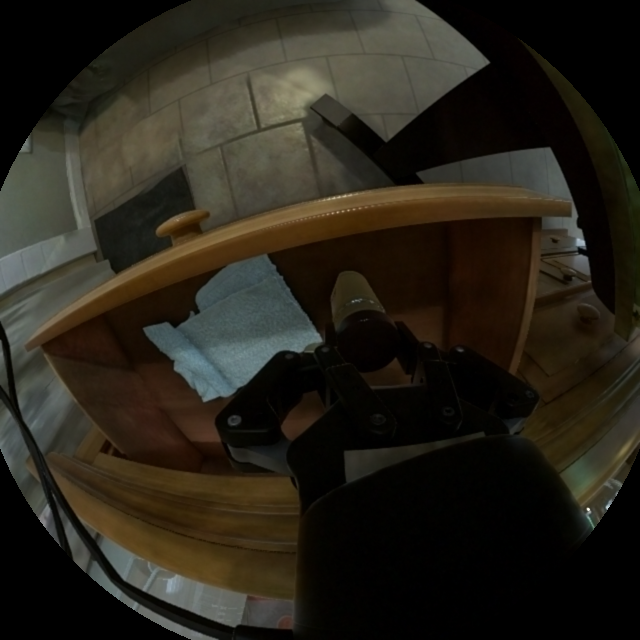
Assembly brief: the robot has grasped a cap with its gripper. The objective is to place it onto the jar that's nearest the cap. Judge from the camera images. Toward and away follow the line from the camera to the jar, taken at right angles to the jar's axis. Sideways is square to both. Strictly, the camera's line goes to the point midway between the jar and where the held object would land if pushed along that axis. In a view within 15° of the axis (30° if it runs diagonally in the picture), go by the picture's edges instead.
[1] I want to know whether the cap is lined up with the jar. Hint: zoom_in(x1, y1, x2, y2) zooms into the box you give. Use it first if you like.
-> zoom_in(320, 280, 420, 380)
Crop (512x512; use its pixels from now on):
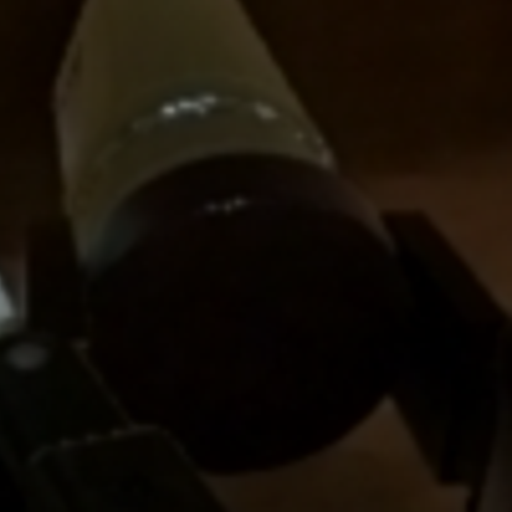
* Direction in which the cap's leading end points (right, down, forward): [0.00, -0.51, 0.86]
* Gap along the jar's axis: 9.4 mm
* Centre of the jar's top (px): (223, 265)
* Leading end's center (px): (233, 295)
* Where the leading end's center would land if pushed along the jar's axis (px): (222, 260)
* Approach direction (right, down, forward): [-0.01, -0.46, 0.89]
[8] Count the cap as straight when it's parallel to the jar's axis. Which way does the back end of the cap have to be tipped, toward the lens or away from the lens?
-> Toward the lens
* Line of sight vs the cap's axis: 36.6°
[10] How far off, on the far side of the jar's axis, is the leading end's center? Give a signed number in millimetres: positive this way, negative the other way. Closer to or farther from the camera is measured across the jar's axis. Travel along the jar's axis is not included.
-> -0.8
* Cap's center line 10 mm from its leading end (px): (246, 340)
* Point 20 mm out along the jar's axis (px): (249, 344)
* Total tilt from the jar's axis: 3.5°
